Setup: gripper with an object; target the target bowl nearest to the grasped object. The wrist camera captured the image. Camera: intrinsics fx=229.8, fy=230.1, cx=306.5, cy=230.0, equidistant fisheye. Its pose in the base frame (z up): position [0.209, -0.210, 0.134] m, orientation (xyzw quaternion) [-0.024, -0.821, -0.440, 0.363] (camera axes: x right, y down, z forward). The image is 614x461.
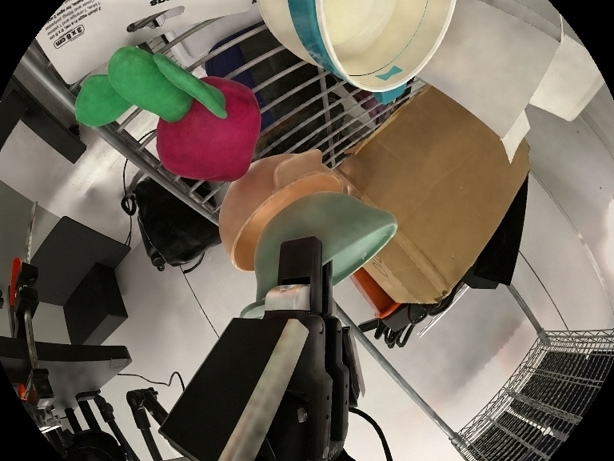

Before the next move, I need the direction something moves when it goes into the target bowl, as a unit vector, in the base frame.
[0.00, 0.00, -1.00]
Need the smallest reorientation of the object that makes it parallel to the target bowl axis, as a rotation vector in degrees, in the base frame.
[3, -5, 0]
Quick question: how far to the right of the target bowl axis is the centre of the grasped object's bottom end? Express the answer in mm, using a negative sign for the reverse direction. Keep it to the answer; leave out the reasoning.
5.9
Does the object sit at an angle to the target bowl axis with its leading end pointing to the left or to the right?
right
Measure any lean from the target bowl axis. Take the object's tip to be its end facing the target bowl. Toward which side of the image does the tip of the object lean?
Right
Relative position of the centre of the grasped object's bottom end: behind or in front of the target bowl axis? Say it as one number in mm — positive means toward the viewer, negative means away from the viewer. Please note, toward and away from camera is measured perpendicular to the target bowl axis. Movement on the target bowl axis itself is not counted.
11.2
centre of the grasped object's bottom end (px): (299, 224)
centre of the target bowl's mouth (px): (292, 227)
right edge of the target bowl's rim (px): (341, 185)
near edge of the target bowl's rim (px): (268, 201)
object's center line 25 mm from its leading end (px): (316, 248)
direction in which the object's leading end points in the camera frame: [-0.54, -0.76, 0.36]
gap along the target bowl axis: 6.7 mm
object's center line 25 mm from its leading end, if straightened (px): (318, 247)
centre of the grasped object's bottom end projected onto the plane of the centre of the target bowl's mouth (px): (294, 219)
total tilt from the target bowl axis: 6°
